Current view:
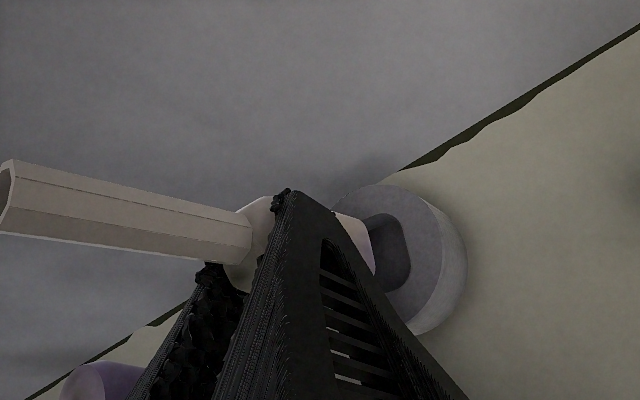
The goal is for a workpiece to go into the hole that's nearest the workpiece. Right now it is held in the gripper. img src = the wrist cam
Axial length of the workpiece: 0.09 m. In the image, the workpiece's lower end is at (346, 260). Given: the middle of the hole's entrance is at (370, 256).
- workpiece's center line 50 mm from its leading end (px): (208, 234)
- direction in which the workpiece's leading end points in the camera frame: [0.65, 0.21, 0.73]
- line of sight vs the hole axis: 30 deg
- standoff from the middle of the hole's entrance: 2.5 mm
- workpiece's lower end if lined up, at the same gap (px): (366, 254)
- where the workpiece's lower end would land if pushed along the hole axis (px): (351, 261)
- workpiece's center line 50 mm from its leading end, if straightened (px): (226, 224)

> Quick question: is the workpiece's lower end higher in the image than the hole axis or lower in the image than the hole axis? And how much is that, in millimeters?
lower, 3.3 mm

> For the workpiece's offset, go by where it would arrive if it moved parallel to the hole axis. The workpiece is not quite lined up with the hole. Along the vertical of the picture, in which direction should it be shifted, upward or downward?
Upward

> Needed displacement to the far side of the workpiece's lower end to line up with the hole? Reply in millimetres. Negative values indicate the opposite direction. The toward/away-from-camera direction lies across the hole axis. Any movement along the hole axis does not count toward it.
-5.9

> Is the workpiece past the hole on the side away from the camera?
Yes

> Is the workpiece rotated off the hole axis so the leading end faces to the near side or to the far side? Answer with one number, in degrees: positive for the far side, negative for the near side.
-5

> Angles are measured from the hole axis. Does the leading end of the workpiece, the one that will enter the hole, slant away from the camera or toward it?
toward

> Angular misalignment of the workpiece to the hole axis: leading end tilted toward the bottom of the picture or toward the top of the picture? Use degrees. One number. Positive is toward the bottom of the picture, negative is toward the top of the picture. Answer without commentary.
-4

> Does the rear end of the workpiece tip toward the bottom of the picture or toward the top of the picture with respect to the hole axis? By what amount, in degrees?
down, 4 deg
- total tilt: 7 deg
